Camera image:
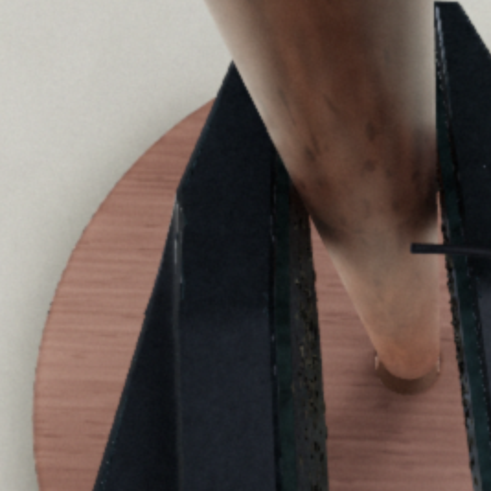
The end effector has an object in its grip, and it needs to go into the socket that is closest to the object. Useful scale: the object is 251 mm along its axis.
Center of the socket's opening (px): [407, 361]
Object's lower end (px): [409, 347]
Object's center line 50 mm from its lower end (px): [401, 316]
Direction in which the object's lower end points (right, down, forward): [-0.01, 0.33, 0.94]
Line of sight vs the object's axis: 5.8 degrees
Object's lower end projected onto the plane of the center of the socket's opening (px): [409, 353]

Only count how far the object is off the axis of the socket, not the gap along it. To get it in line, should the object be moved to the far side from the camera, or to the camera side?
To the camera side, 1.7 mm.

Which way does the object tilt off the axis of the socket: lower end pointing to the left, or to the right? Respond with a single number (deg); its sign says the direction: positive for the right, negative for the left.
1.6

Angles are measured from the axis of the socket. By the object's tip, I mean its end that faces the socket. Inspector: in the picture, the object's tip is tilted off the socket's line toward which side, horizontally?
Right

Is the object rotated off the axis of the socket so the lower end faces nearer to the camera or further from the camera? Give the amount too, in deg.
Further, 10.2 degrees

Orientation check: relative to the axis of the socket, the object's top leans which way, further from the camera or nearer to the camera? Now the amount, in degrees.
Nearer, 10.2 degrees
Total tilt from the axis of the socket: 10.4 degrees
